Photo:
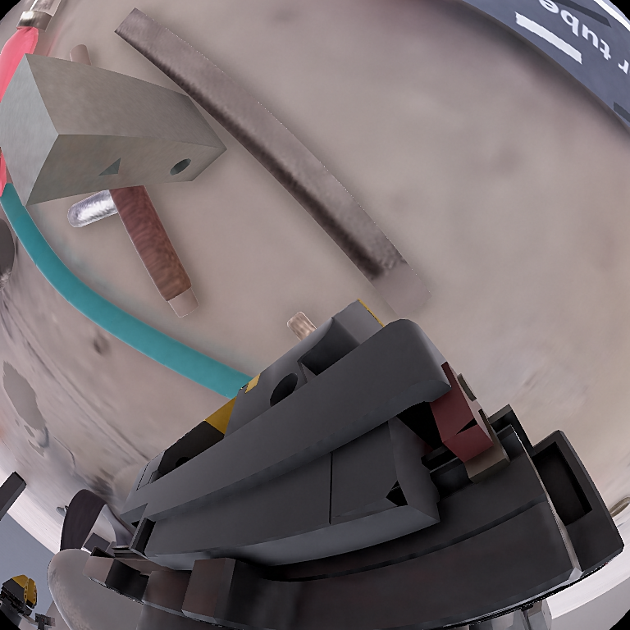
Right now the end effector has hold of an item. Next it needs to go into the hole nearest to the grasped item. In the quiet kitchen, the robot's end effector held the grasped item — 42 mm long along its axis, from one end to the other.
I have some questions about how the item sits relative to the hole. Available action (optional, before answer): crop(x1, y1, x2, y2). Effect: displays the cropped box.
crop(150, 110, 390, 350)
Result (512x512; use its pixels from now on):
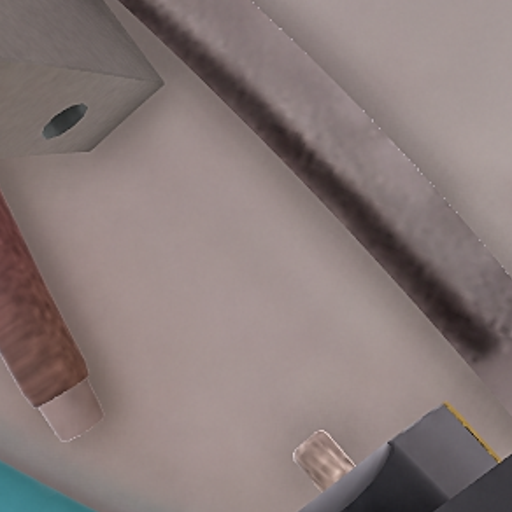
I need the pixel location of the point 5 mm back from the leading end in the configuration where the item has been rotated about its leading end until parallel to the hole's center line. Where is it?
(321, 461)
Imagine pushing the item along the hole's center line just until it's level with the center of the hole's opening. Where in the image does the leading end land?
(74, 118)
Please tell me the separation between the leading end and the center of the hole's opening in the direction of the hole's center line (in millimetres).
73.0 mm
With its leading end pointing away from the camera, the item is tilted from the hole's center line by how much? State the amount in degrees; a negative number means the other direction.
14
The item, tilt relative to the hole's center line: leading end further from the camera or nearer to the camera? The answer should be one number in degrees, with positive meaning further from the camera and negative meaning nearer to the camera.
14
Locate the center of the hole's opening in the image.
(64, 121)
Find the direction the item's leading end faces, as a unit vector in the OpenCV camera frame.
[-0.65, -0.76, -0.04]
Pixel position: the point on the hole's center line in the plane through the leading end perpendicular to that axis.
(299, 448)
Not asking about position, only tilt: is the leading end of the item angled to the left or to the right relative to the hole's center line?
Left
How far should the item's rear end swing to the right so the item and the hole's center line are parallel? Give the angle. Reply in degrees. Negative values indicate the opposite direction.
-4
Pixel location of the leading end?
(305, 440)
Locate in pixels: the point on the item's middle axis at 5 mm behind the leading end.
(323, 461)
